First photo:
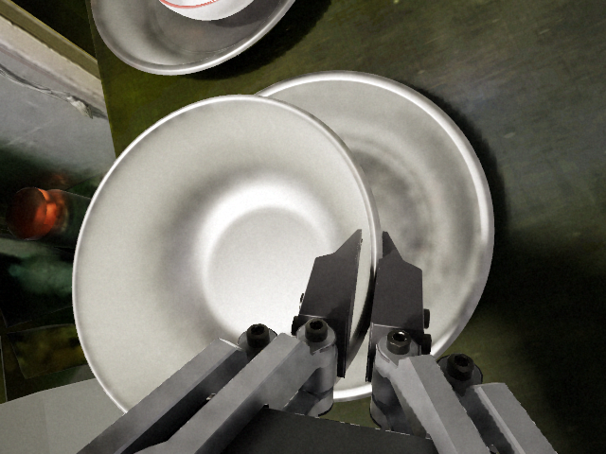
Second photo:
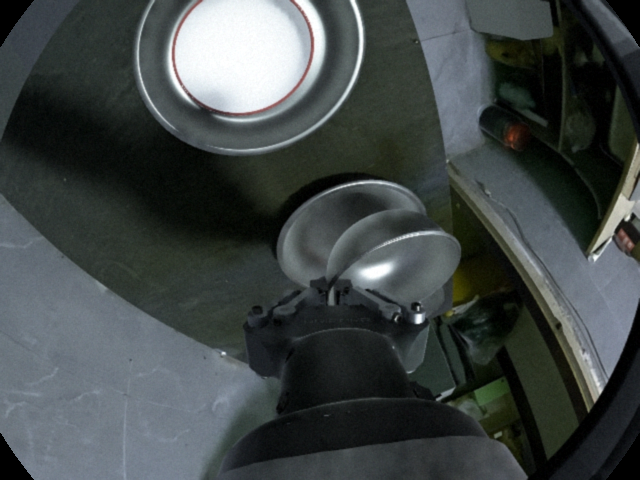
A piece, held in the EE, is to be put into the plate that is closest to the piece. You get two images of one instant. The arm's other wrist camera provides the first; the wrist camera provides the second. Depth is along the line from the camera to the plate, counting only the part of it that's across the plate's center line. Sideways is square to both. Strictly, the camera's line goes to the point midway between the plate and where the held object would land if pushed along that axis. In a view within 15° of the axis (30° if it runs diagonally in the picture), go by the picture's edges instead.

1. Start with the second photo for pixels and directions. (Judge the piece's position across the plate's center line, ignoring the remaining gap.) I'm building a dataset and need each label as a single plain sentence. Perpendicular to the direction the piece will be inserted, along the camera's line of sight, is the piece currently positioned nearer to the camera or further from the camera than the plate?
It is positioned nearer to the camera.

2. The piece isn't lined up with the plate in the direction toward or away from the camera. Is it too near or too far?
Too near

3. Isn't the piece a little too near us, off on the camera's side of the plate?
Yes

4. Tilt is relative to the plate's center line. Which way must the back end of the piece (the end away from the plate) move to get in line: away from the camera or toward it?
Toward it

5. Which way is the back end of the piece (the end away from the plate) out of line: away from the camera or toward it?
Away from the camera

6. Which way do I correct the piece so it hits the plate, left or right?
left
